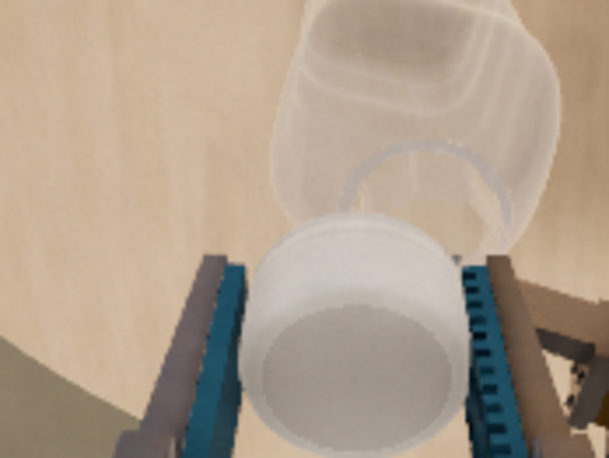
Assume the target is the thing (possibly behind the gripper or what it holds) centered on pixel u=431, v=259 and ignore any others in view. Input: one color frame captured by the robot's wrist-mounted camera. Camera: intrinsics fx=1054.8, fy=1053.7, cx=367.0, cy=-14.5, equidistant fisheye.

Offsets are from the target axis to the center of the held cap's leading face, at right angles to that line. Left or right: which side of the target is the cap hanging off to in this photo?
left
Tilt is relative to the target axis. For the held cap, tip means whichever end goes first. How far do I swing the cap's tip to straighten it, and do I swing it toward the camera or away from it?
4°, away from the camera
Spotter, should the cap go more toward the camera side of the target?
No
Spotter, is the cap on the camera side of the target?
Yes
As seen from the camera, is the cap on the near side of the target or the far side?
near
